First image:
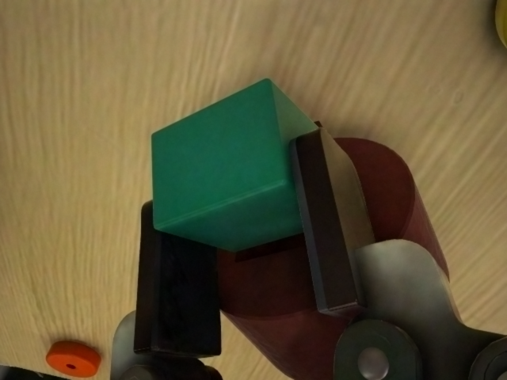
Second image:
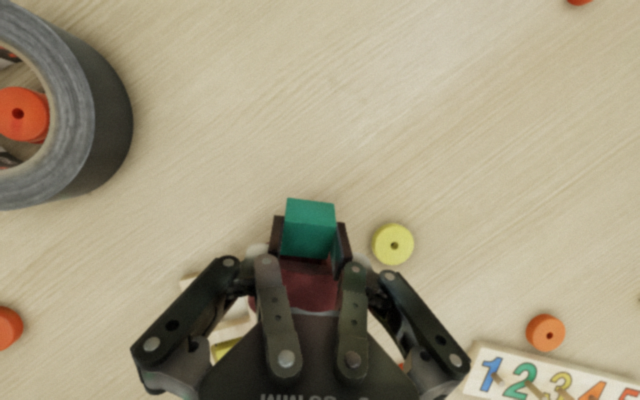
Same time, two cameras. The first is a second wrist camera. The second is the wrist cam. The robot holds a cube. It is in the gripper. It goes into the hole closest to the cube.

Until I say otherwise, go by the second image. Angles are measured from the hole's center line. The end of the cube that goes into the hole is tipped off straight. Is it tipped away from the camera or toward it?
away

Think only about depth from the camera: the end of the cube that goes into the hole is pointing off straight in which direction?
Away from the camera

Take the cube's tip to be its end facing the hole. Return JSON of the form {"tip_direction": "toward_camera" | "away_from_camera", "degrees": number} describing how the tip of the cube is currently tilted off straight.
{"tip_direction": "away_from_camera", "degrees": 28.2}

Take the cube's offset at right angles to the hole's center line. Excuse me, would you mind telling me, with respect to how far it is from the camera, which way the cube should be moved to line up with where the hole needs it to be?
Farther from the camera

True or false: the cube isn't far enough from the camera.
True

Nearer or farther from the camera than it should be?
nearer
